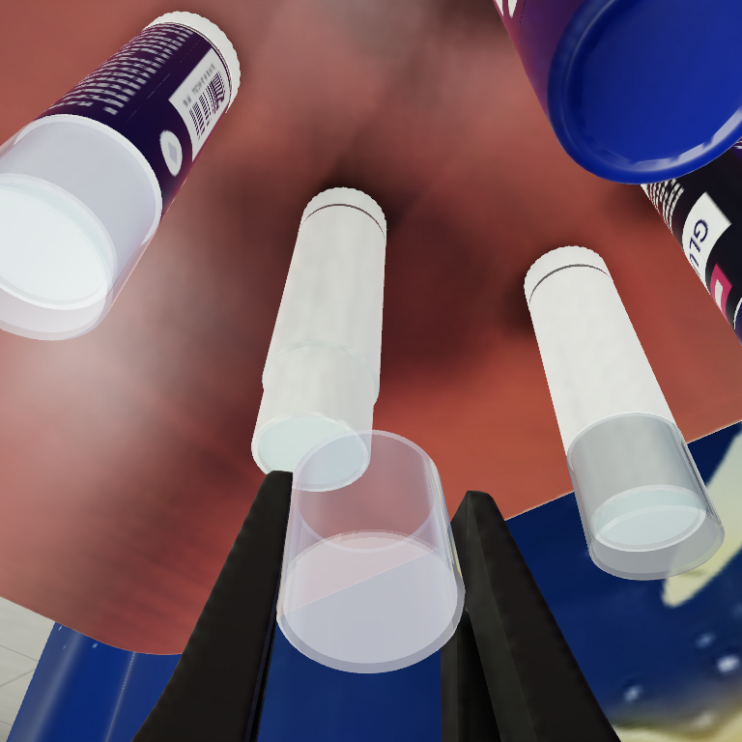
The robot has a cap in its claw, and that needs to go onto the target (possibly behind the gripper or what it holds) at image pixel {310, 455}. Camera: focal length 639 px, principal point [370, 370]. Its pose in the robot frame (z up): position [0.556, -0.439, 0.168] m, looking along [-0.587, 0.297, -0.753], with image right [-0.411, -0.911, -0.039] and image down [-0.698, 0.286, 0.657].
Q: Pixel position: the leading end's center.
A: [365, 494]
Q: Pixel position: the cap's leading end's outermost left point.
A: [289, 488]
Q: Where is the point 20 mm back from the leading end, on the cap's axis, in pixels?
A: [369, 582]
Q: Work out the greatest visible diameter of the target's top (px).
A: 119 px
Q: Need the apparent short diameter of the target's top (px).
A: 78 px
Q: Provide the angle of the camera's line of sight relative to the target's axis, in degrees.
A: 49°
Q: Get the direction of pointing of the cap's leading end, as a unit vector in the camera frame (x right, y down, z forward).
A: [-0.03, -0.43, 0.90]
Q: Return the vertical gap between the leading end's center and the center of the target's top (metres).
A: 0.014 m
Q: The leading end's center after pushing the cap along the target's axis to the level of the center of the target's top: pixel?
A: [369, 434]
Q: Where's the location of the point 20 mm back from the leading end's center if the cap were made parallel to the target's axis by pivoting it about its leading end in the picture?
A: [359, 607]
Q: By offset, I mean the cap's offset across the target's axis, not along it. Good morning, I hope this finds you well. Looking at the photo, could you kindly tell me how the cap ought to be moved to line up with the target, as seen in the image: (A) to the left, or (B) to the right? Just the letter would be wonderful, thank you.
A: A
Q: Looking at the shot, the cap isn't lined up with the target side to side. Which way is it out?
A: Right
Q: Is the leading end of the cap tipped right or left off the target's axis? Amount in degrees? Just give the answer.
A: Left, 2°
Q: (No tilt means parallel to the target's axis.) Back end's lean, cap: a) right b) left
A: a
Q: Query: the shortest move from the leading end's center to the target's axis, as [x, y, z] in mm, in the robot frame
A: [-1.1, 12.6, 0.0]
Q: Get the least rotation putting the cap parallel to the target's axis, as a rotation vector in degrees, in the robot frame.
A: [-10, -13, 0]
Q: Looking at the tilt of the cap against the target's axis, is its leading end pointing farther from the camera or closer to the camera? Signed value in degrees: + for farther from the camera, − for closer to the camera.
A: +16
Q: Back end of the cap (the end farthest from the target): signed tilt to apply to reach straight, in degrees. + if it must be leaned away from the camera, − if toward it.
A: 16°
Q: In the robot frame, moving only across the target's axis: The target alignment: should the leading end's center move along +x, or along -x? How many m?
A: -x, 0.001 m
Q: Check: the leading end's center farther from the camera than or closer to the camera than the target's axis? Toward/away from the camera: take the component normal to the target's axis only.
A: Closer
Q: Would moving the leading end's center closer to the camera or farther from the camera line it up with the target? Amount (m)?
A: Farther, 0.007 m
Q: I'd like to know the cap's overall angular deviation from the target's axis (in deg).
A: 16°
